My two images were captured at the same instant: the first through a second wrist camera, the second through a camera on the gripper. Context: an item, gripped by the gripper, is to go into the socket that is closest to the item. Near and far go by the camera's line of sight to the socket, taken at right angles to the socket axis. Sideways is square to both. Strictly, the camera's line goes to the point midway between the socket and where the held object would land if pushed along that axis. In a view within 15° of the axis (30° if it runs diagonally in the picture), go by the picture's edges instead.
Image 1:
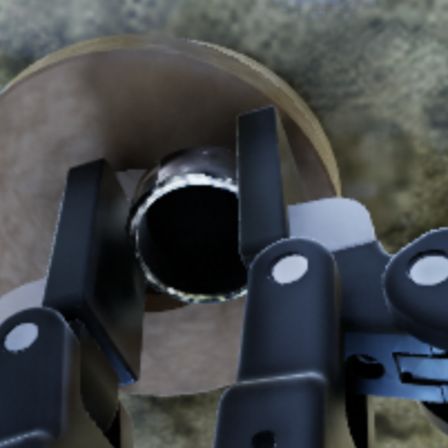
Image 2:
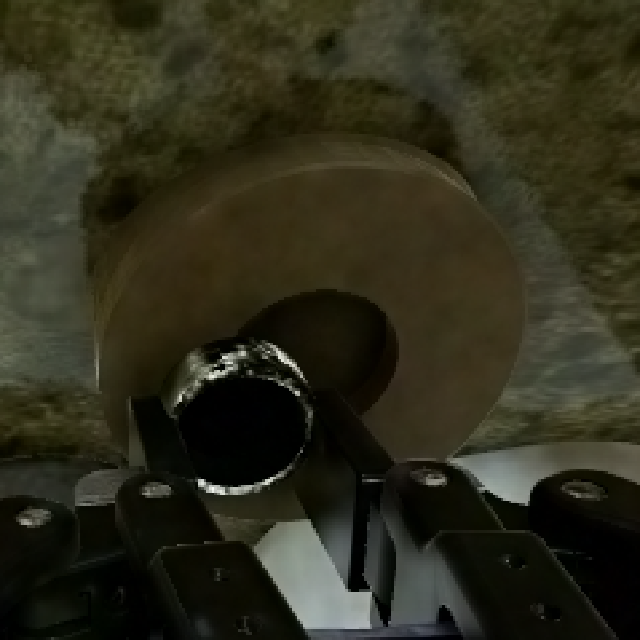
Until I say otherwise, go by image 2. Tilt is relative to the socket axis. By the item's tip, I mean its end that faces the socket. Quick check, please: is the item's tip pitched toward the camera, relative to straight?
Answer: No
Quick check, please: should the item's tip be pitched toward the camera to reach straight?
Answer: Yes
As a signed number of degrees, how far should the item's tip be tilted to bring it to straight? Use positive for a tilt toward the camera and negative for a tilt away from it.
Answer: +3.3°
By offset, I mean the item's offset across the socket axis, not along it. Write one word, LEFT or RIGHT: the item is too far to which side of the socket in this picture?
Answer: LEFT
